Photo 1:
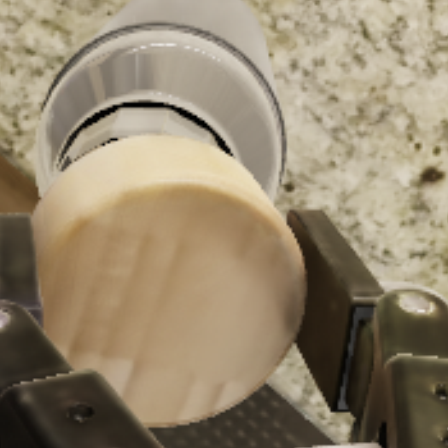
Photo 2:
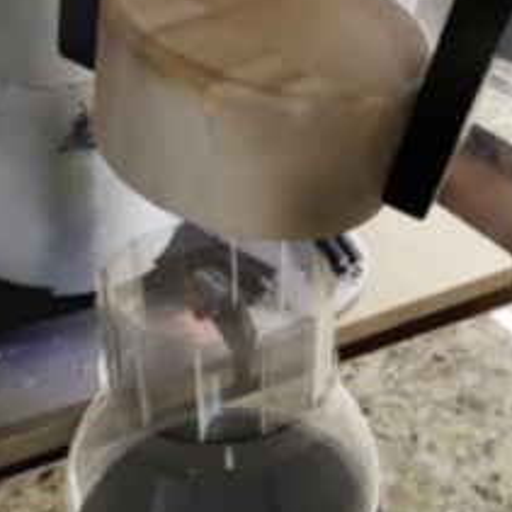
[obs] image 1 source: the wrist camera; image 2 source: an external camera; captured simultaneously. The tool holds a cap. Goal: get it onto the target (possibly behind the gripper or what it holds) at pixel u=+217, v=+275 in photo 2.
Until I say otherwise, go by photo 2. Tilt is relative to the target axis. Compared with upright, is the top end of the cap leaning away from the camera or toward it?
toward
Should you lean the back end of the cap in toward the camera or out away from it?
away
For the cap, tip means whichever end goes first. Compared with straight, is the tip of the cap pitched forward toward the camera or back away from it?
The tip is pitched back away from the camera.
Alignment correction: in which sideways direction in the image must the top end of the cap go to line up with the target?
Left
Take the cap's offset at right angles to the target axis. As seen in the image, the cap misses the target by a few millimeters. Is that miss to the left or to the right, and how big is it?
To the right, 5.8 mm
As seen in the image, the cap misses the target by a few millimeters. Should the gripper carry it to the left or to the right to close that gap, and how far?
To the left, 5.8 mm
